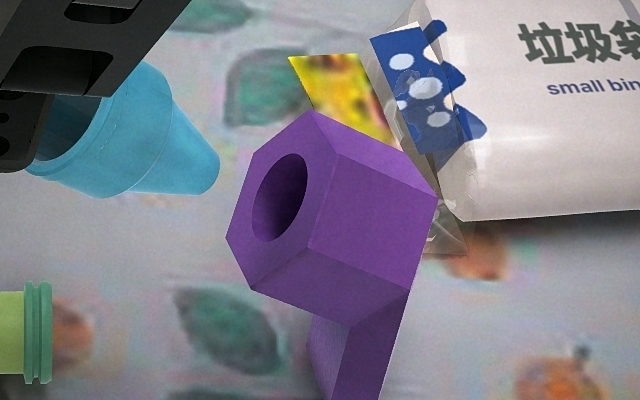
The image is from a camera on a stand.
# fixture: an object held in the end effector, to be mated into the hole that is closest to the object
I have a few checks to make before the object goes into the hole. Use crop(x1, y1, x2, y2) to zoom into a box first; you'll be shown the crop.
crop(0, 40, 360, 400)
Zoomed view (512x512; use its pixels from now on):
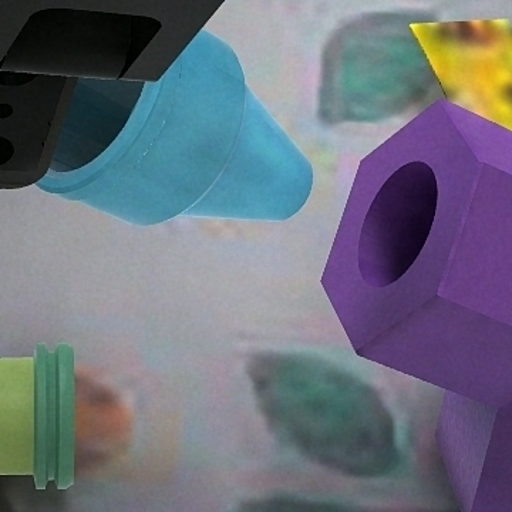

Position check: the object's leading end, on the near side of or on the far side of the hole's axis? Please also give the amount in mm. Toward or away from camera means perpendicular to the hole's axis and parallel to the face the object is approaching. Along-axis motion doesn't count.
2.3 mm to the near side

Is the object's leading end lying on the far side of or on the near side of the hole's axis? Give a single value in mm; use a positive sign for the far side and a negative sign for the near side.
-2.3

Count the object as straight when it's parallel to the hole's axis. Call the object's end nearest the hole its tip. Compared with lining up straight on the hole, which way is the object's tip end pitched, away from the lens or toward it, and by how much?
Away from the lens, 12°

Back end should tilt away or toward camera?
away

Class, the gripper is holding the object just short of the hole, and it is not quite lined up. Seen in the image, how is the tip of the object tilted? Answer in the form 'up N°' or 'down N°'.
down 3°

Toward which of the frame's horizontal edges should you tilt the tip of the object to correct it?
Toward the top edge

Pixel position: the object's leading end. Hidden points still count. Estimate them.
(291, 189)

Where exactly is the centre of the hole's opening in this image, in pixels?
(396, 224)

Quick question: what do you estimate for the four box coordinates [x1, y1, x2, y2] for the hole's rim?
[357, 161, 437, 287]

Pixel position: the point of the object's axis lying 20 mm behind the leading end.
(199, 143)

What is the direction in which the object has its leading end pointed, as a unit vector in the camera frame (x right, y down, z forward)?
[0.66, 0.35, 0.67]

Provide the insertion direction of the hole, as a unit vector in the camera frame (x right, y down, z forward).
[0.79, 0.34, 0.51]

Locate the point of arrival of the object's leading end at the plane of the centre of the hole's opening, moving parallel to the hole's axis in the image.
(399, 235)

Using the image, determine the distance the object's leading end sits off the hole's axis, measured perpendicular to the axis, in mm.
2.8
